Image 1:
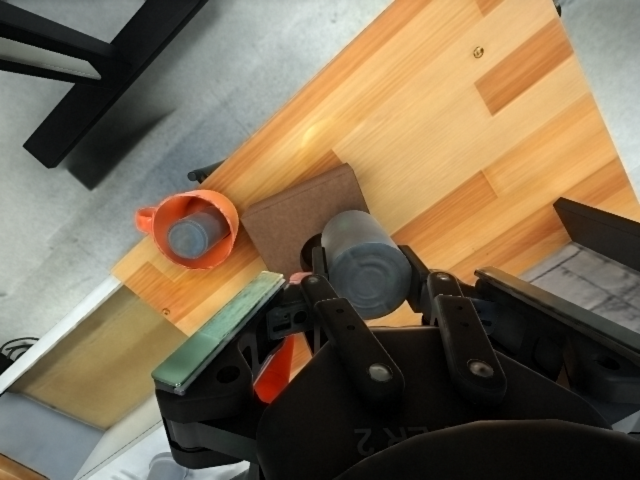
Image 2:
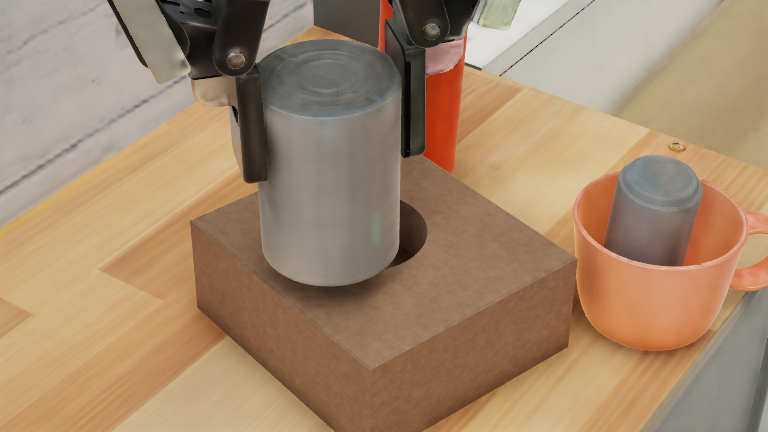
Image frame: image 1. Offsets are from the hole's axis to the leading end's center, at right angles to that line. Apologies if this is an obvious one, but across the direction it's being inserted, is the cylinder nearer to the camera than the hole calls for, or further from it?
nearer
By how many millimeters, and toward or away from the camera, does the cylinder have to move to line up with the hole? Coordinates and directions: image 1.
16.5 mm away from the camera.
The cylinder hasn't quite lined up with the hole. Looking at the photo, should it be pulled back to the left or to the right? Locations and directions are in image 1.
It should be pulled back to the left.
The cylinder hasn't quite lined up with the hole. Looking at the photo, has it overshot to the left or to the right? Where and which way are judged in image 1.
It has overshot to the right.
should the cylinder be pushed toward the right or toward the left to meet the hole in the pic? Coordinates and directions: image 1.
toward the left
